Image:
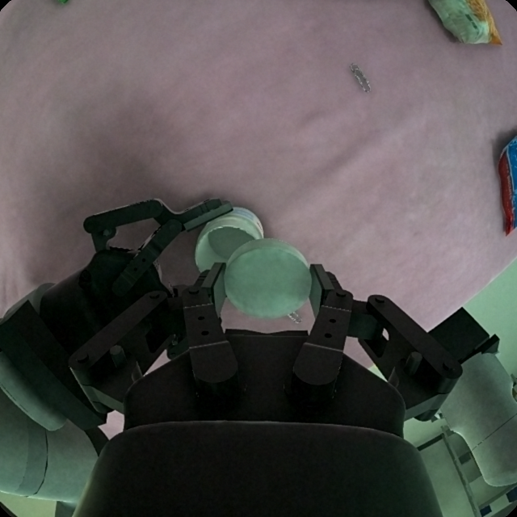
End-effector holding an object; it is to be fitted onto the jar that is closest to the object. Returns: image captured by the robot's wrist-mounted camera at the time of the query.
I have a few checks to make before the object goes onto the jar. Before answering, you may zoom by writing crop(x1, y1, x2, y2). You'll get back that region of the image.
crop(160, 160, 380, 380)
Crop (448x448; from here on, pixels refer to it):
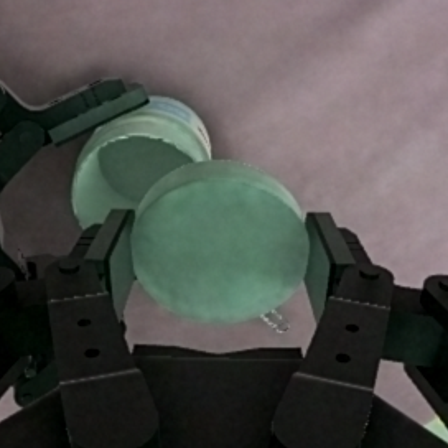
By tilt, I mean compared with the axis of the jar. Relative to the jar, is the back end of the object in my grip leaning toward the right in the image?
No
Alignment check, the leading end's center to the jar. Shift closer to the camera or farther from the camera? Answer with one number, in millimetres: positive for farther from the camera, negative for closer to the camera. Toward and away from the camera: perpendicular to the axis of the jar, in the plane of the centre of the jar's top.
-7
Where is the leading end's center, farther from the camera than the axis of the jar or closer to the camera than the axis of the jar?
Farther
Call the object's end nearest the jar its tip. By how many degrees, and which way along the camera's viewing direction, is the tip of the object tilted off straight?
6° toward the camera
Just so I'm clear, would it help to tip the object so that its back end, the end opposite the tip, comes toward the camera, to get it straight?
Yes
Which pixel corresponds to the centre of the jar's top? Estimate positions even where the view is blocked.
x=138, y=198
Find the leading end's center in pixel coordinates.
x=219, y=235
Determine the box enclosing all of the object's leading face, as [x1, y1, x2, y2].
[134, 158, 303, 298]
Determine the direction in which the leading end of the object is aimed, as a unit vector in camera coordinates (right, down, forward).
[0.05, -0.50, 0.86]
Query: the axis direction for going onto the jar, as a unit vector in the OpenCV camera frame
[-0.01, -0.42, 0.91]
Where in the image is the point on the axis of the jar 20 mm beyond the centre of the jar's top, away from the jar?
x=131, y=227
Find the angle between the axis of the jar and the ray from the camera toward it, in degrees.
25°
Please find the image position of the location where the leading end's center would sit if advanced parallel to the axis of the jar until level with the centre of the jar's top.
x=218, y=224
